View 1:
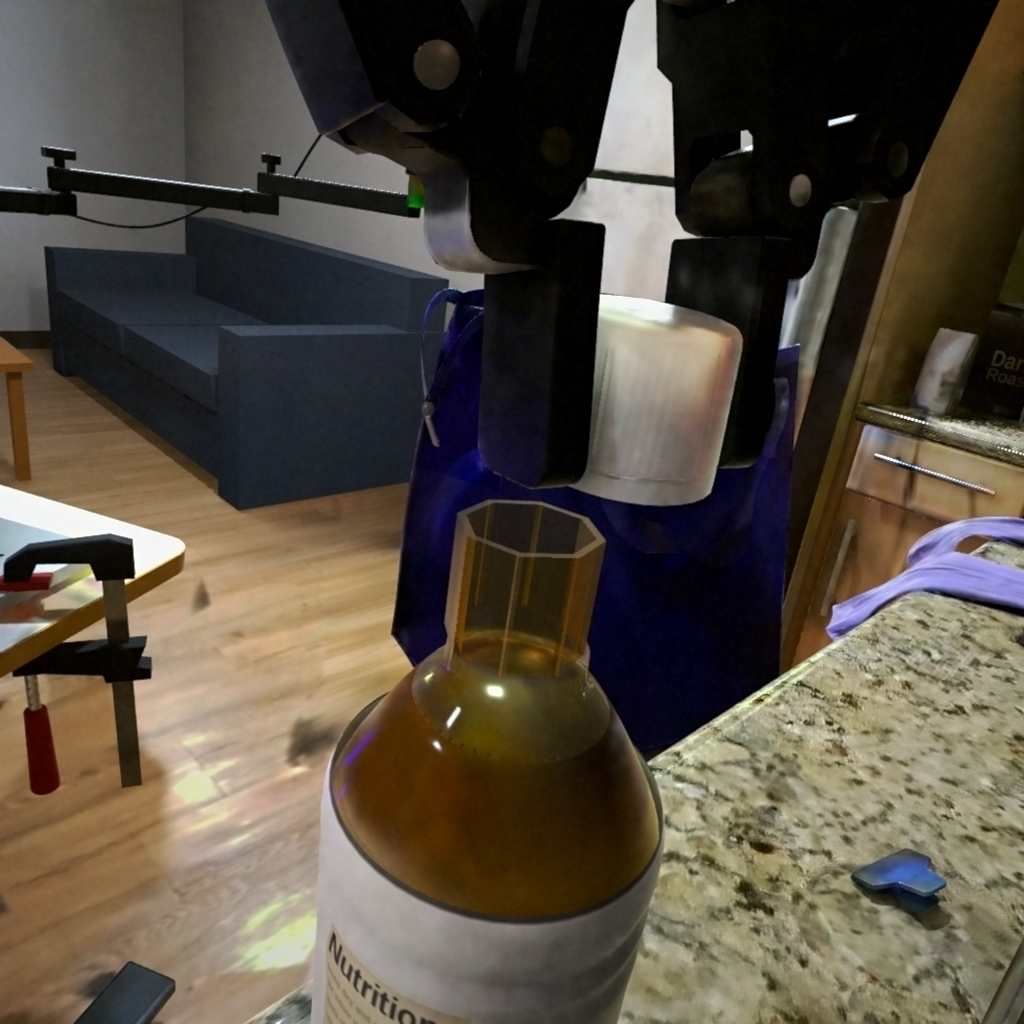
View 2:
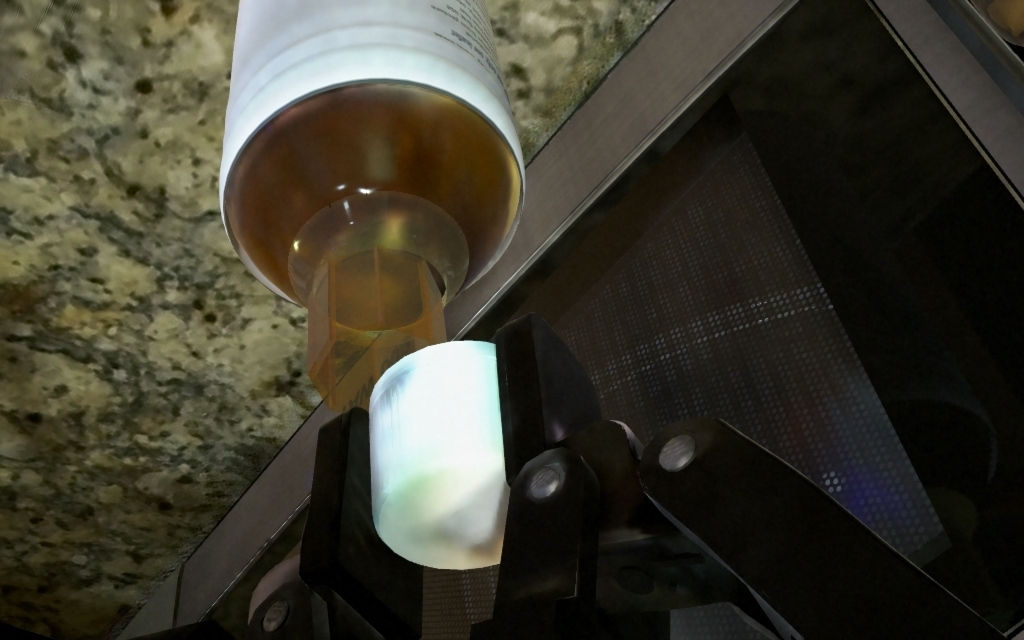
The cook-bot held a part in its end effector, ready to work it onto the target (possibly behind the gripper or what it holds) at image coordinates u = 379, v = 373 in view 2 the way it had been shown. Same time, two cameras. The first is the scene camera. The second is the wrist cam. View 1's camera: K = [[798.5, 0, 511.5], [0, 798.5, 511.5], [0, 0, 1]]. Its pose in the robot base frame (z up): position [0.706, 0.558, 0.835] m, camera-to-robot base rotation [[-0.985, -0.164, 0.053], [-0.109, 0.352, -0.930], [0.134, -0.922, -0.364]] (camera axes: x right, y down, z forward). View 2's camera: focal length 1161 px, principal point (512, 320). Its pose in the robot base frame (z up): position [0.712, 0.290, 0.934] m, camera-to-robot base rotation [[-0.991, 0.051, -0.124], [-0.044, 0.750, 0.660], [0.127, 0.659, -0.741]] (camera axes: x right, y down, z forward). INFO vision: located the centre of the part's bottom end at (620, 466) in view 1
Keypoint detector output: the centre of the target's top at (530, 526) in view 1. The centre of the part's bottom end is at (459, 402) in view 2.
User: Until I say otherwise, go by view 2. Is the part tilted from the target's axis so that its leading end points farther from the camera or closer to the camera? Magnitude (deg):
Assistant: closer, 3 deg
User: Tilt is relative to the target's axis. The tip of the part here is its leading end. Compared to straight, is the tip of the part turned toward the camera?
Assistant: Yes
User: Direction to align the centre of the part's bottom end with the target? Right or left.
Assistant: left
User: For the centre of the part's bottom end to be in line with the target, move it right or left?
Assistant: left
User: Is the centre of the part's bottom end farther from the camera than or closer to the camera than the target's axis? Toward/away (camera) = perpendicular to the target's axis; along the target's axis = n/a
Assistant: closer
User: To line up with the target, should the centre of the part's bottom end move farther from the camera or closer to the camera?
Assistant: farther
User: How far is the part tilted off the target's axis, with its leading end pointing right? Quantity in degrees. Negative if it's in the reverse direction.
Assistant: 0
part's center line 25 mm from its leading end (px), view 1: (652, 314)
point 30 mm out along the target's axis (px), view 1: (558, 348)
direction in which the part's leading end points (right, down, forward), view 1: [-0.14, 0.90, 0.41]
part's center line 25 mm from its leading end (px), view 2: (475, 523)
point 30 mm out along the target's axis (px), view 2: (387, 504)
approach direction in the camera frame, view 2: [-0.13, -0.66, 0.74]
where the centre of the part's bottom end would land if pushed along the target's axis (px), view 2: (452, 355)
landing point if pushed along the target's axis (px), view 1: (607, 531)
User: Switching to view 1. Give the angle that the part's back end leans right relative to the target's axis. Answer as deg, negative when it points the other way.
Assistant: +1
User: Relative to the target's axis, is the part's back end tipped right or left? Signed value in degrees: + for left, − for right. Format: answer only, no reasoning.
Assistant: -1
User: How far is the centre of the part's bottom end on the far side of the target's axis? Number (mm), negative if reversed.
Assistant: +3.7
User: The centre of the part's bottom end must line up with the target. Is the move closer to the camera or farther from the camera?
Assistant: closer
